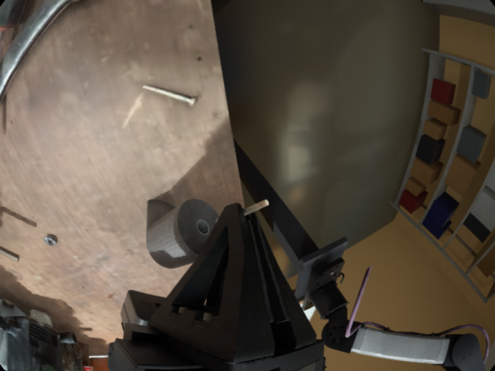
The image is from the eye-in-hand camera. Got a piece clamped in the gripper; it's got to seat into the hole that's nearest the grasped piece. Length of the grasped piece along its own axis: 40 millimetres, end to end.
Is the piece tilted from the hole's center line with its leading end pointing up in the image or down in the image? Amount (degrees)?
Up, 1 degree

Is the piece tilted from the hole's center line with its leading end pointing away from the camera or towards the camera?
Away

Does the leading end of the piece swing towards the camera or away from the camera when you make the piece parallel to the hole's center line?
Towards

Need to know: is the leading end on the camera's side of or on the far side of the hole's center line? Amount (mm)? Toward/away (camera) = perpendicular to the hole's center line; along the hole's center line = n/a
Camera's side, 1.8 mm
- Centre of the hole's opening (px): (203, 227)
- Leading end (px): (219, 223)
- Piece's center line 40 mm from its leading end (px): (266, 202)
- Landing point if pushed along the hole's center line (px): (202, 231)
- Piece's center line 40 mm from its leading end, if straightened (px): (269, 199)
